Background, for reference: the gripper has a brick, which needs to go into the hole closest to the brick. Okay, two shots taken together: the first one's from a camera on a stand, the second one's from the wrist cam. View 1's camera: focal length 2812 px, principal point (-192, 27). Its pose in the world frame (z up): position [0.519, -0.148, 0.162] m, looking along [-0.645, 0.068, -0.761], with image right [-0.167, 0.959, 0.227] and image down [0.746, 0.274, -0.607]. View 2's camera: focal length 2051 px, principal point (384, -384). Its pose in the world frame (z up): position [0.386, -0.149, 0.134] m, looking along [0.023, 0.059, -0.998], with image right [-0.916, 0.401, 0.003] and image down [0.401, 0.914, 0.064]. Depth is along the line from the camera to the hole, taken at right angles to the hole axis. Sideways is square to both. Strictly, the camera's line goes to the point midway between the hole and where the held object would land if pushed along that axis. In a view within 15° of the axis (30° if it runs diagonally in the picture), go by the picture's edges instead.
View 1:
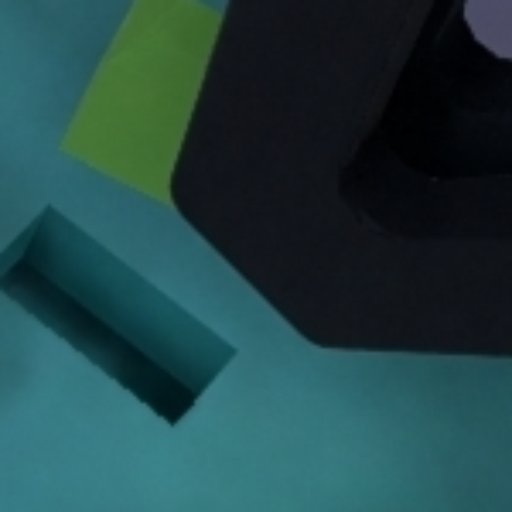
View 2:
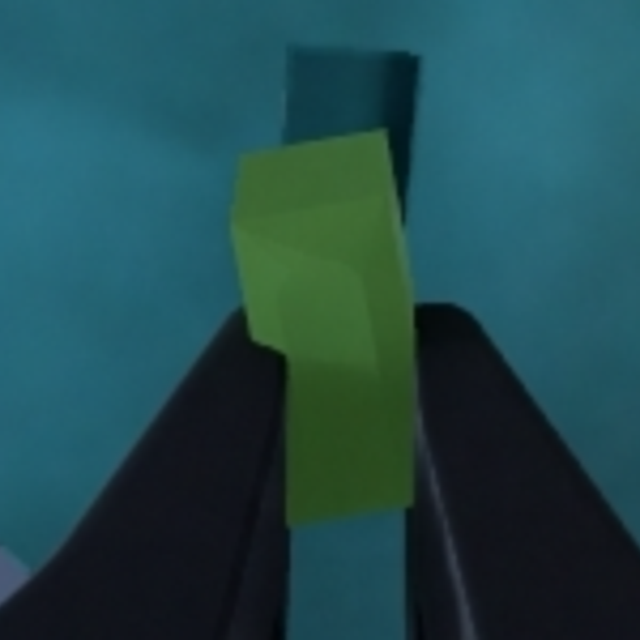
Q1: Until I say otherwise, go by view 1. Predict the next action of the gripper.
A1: Roll the brick 15° clockwise, as seen from its back end. Then guide it straight in.
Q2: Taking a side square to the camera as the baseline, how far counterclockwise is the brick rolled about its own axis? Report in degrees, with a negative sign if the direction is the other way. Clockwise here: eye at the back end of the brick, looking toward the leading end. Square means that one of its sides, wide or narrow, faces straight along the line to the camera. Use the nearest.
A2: 7
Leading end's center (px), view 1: (189, 164)
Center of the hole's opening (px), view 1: (109, 312)
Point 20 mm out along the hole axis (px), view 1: (206, 146)
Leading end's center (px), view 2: (338, 282)
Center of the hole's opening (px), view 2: (345, 179)
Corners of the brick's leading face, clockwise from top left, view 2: (240, 154), (385, 128), (435, 409), (293, 434)
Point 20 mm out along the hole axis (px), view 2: (339, 305)
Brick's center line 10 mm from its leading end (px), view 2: (336, 366)
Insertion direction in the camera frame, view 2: [0.00, -0.06, 1.00]
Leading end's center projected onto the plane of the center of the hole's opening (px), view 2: (344, 173)
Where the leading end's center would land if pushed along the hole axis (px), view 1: (105, 310)
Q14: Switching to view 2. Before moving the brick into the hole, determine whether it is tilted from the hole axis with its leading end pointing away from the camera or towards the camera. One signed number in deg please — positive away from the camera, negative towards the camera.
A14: -2
